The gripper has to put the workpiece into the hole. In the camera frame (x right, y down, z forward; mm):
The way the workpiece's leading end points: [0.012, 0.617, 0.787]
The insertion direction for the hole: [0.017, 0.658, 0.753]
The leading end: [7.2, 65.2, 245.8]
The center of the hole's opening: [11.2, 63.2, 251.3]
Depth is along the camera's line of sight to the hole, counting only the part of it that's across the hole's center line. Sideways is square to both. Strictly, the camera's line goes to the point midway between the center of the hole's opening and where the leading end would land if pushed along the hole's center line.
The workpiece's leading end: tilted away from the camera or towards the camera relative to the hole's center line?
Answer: Away
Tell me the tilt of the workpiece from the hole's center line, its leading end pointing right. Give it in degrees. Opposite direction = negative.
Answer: 0
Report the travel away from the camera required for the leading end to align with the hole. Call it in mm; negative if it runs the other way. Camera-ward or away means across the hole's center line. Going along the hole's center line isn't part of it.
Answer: 5.3
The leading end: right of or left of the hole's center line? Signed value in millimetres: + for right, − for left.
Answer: -3.7
